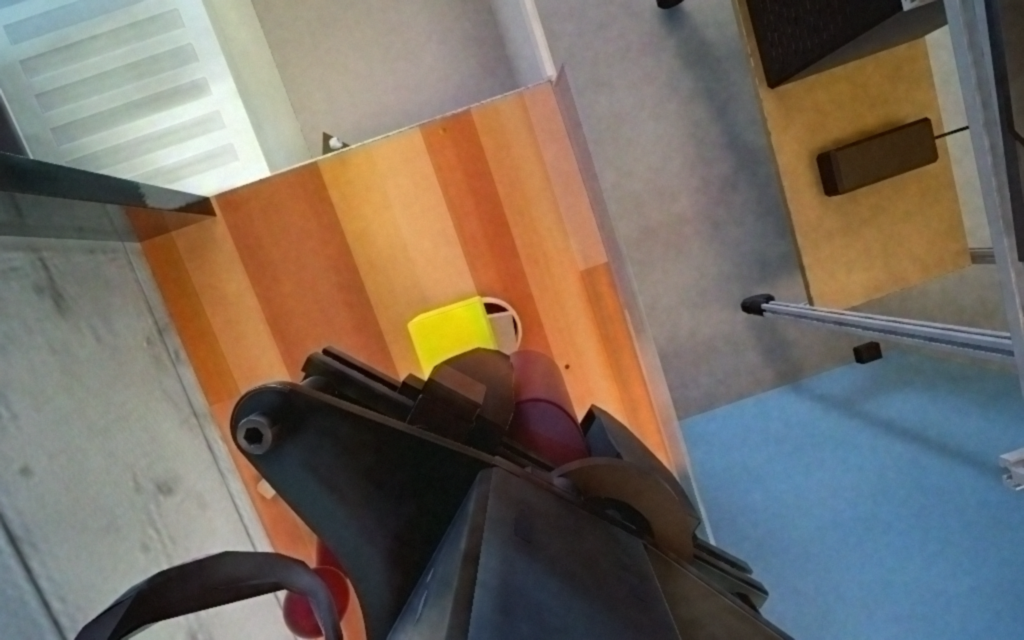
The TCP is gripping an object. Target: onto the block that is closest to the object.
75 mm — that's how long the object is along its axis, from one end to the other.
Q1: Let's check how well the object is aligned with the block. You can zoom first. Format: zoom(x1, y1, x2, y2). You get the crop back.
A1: zoom(310, 100, 750, 540)
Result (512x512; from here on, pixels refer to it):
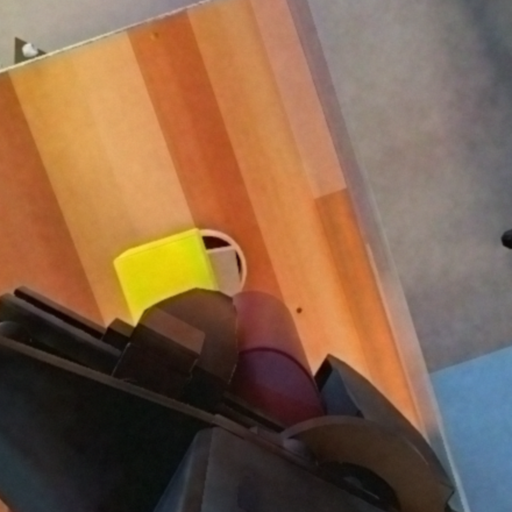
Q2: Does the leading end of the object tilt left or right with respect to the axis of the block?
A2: Right
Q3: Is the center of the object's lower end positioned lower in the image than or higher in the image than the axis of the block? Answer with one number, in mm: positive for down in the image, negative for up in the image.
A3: -1
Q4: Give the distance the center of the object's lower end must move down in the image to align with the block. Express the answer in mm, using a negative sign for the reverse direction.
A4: 1
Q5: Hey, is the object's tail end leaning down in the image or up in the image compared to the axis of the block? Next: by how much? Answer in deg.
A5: Down, 1°
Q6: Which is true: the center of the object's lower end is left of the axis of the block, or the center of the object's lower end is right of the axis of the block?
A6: Right
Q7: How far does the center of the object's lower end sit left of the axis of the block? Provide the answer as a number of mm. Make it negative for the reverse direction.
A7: -22
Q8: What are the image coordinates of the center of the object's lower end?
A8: [252, 330]
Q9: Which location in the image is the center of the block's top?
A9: [183, 333]
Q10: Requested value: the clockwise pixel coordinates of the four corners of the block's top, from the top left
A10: [111, 260], [197, 232], [252, 403], [169, 429]
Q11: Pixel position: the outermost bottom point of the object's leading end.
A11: [252, 370]
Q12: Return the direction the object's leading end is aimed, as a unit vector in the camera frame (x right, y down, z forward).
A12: [0.02, -0.13, 0.99]
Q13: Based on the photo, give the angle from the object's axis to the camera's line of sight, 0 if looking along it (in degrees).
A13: 15°
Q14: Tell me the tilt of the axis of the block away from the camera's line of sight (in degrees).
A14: 15°
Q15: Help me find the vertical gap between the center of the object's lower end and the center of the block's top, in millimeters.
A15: 3 mm
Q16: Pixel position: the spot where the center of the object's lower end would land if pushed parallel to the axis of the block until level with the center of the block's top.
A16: [252, 328]
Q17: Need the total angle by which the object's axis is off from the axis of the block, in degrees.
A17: 4°
